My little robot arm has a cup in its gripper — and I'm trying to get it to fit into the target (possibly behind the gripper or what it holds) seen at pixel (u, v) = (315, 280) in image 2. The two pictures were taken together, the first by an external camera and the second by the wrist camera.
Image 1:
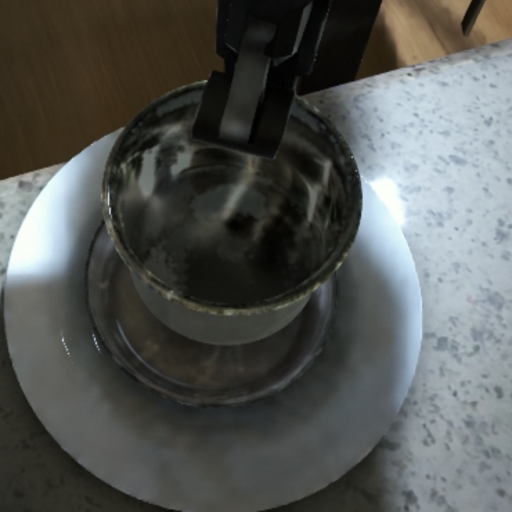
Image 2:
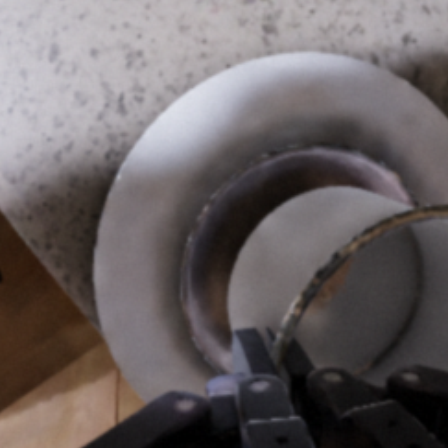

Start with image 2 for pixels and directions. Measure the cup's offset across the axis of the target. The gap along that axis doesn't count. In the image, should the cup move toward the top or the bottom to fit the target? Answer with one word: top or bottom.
bottom

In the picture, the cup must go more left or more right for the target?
More right

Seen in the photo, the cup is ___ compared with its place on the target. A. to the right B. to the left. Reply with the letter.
B
